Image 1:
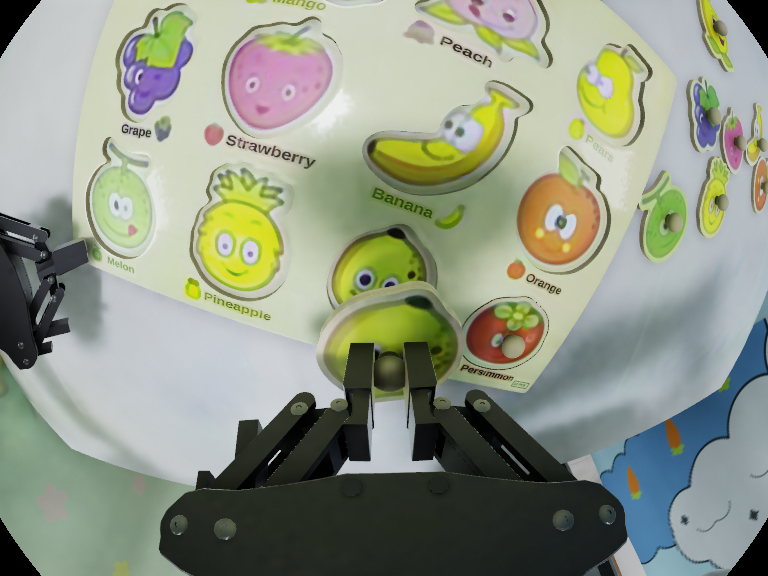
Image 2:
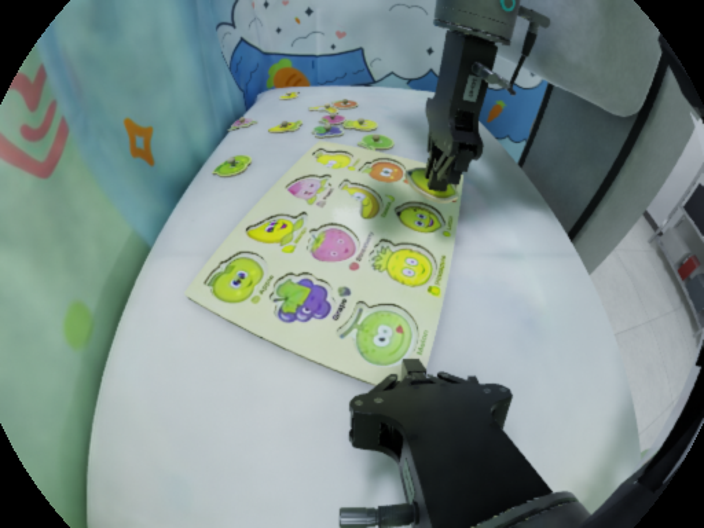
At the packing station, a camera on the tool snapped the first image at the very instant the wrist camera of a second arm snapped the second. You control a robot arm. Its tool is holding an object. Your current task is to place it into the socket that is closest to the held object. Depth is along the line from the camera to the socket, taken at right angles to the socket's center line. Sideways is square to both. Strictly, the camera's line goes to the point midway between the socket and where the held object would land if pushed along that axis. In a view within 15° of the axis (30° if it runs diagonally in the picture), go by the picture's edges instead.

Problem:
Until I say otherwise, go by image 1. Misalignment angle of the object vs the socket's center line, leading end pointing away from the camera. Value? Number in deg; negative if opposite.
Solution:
-9
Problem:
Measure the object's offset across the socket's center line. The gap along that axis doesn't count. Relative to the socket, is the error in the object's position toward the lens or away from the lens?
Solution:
Away from the lens
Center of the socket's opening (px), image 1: (383, 286)
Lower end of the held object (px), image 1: (389, 349)
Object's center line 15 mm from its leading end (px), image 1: (390, 385)
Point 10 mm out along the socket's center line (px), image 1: (384, 296)
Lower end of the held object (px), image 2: (431, 185)
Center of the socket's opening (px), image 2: (420, 216)
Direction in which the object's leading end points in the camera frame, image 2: [-0.17, 0.55, 0.82]
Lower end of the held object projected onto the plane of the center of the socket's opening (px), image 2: (423, 216)
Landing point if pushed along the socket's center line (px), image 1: (383, 292)
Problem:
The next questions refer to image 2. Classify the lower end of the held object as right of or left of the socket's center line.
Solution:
Right
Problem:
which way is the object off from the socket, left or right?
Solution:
right
